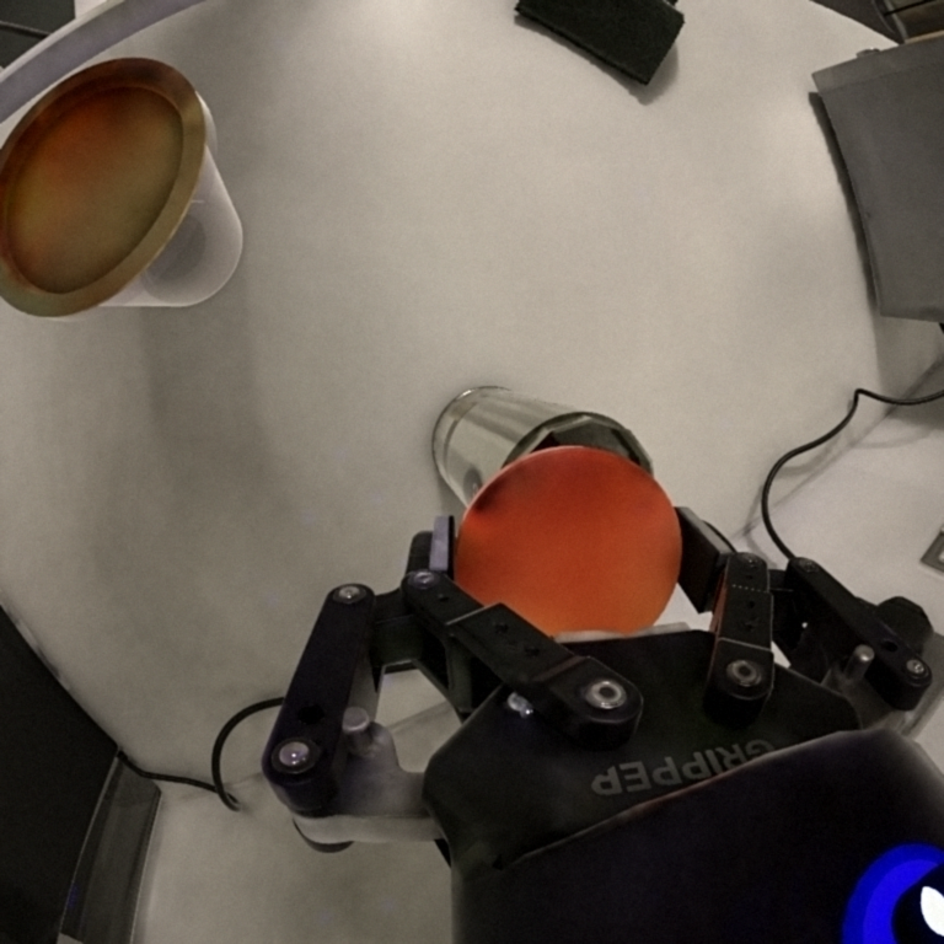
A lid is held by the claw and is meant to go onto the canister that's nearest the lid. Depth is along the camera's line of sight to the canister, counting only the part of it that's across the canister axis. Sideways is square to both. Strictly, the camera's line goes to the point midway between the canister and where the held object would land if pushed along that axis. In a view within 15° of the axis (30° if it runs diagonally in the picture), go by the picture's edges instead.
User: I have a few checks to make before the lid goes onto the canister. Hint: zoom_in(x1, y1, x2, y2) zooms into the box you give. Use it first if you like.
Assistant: zoom_in(310, 230, 770, 690)
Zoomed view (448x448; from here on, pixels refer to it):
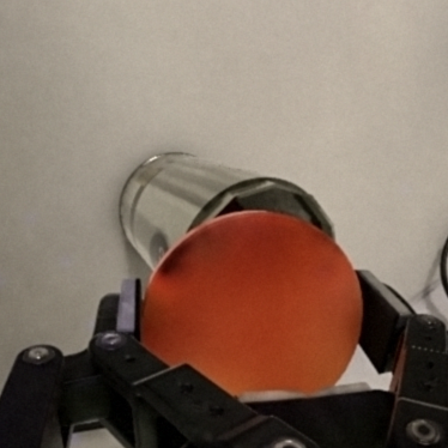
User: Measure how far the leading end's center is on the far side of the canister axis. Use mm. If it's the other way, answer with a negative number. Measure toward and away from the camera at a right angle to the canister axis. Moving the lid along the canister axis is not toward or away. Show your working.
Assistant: Leading end at [250, 320], canister at [269, 270]
Gap along the axis ≈ 24.5 mm
Pushed straight on, it lands at [223, 295]
Its miss has a component of 21.4 px to the near side
Scale that way ≈ 2.09 px/mm
Offset = 21.4 / 2.09 = 10.2 mm
Answer: -10.2
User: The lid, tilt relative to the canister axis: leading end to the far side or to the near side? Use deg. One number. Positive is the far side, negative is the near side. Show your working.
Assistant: If it were straight, the lid would be seen about 37° from end-on
It's seen about 23° from end-on
Its rear end leans 37 - 23 = 14° to the near side, so its leading end points to the far side
Answer: 14
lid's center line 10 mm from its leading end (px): [257, 330]
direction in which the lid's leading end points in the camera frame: [-0.02, -0.15, 0.99]
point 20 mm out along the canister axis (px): [295, 287]
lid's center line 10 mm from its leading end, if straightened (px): [264, 332]
